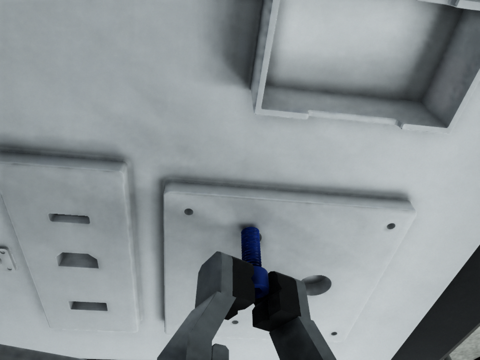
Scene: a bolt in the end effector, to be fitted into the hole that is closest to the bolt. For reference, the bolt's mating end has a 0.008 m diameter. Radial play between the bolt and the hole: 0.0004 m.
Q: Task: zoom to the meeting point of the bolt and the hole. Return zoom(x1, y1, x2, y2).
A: zoom(200, 190, 320, 310)
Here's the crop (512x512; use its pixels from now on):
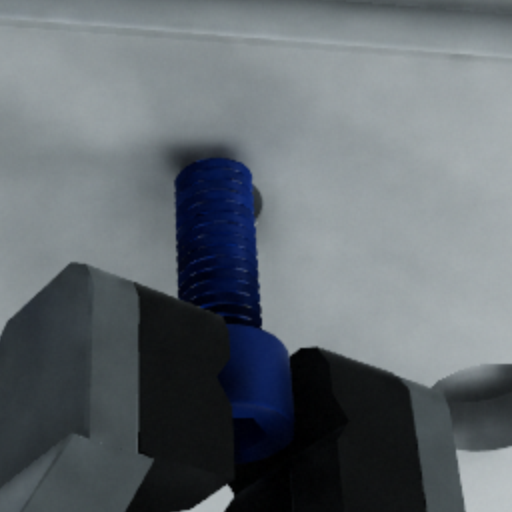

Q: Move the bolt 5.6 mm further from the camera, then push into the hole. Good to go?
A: No. Swing the bolt's rear end 9.3° nearer to the camera, pivoting on its leading end. Then make that move, and push it straight in.

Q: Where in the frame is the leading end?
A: (213, 178)

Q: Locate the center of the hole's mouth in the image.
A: (219, 205)

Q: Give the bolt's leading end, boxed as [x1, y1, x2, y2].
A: [174, 155, 252, 201]

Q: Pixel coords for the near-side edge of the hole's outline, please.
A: (217, 175)

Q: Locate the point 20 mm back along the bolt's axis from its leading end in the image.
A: (221, 353)

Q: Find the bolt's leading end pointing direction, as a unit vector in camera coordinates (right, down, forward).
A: [-0.02, -0.72, 0.69]

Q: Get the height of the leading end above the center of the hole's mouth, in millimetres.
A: 1.5 mm

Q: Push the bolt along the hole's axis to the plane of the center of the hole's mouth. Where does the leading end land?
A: (212, 168)
